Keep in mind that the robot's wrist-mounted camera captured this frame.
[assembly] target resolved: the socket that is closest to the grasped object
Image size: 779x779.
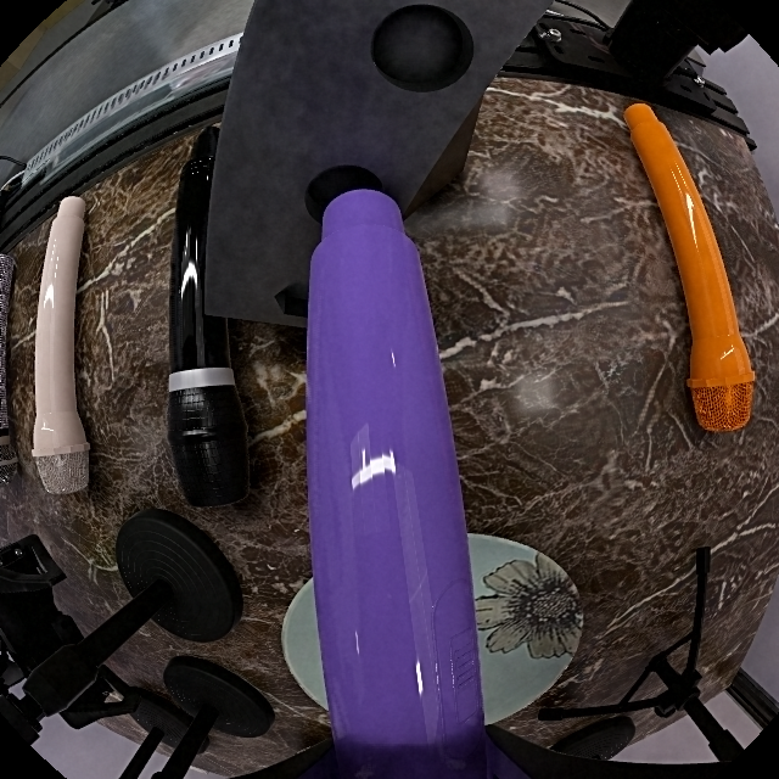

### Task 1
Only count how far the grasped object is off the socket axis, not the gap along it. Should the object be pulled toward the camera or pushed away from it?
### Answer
pulled
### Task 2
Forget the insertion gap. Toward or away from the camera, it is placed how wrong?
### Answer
Too far away from the camera
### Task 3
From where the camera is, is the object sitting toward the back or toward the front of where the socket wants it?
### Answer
back
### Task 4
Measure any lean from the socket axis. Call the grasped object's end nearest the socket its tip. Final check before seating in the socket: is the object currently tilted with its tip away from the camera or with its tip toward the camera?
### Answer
It is tilted with its tip 4° toward the camera.
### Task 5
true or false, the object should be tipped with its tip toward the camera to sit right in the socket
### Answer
false
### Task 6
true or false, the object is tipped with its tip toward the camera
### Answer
true
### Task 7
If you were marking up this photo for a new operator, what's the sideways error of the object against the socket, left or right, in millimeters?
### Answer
Right, 5 mm
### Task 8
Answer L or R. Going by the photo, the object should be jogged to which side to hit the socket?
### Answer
L
